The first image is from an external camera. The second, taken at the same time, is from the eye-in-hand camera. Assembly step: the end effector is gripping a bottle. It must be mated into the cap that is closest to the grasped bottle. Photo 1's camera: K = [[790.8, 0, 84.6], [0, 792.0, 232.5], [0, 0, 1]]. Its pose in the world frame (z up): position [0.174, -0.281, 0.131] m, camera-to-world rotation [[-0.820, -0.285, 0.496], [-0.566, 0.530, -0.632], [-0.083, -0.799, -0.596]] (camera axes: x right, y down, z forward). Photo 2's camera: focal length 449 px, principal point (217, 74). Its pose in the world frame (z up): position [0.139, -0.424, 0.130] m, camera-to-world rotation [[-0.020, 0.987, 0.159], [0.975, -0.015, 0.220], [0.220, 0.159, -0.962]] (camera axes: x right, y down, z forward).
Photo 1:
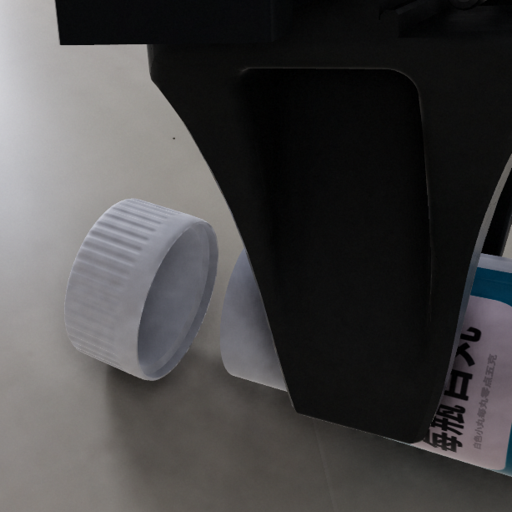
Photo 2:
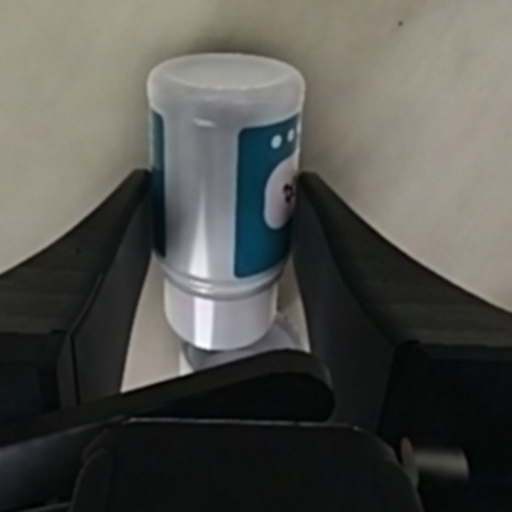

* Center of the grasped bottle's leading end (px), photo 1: (252, 303)
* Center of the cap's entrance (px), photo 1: (179, 301)
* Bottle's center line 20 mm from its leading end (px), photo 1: (348, 326)
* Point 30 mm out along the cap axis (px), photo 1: (317, 352)
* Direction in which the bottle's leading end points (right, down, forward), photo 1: [-0.82, -0.18, 0.54]
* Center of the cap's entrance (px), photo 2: (242, 341)
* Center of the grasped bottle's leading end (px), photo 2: (220, 302)
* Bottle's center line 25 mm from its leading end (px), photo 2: (222, 225)
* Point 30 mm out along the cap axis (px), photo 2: (245, 245)
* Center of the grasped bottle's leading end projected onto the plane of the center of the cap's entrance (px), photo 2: (219, 344)
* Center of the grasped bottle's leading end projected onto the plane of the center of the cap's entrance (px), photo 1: (195, 283)

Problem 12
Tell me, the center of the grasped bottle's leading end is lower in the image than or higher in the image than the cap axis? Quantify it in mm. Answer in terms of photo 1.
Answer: 4.9 mm higher

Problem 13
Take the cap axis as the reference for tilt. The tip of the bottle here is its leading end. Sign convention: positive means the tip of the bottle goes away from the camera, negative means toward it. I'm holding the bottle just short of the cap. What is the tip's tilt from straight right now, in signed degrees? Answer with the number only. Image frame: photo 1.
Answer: 4

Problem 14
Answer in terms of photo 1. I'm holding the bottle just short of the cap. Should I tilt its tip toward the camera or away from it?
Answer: Toward the camera.

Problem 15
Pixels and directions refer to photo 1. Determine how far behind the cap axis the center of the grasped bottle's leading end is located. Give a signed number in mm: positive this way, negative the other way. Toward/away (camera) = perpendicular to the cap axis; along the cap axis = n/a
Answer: 4.9

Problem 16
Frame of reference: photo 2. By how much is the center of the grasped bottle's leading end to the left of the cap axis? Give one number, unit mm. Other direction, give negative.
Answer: 6.7

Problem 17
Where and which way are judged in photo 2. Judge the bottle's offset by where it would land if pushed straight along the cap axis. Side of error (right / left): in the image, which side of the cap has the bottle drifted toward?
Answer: Left
